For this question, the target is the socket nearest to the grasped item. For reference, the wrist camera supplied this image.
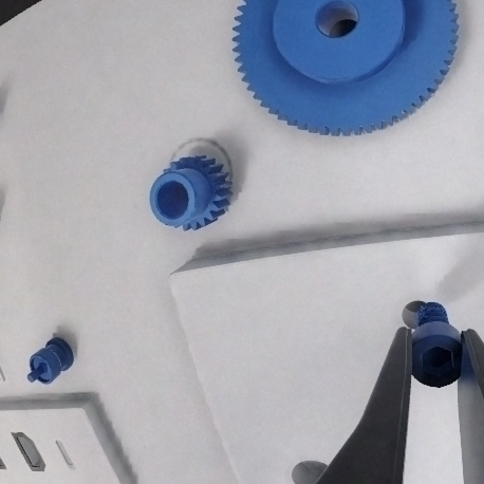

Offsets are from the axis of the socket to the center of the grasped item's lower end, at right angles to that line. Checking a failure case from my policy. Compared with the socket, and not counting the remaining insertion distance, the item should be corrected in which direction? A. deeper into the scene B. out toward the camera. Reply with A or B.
A
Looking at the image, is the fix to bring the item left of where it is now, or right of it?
The fix is to bring it left.
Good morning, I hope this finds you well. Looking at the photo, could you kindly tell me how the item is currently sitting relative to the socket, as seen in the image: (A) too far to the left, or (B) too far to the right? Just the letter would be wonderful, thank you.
B
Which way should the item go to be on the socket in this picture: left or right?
left
